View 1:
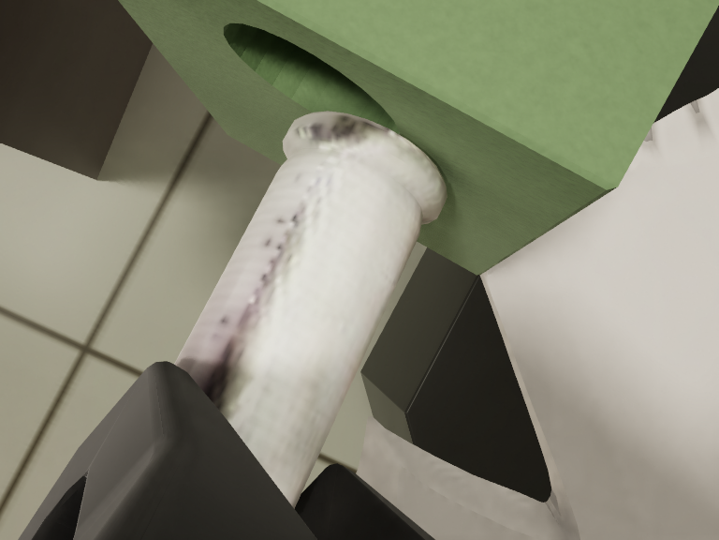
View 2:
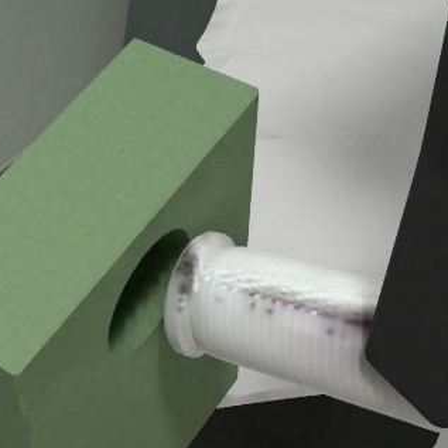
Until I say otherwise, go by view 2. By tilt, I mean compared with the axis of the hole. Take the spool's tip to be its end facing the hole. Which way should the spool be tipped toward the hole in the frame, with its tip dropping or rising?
rising

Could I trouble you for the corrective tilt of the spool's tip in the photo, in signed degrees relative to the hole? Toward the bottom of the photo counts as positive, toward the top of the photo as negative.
-11°

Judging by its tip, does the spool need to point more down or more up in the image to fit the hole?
up

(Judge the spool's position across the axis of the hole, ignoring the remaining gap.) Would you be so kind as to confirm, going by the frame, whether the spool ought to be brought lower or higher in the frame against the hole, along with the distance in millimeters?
Lower, 3.7 mm

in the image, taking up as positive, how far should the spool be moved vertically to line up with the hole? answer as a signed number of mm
-3.7 mm

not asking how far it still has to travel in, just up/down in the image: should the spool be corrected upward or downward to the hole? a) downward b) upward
a

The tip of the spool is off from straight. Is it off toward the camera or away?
away

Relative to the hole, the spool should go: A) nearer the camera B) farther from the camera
A

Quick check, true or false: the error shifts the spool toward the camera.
False

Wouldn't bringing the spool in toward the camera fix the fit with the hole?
Yes
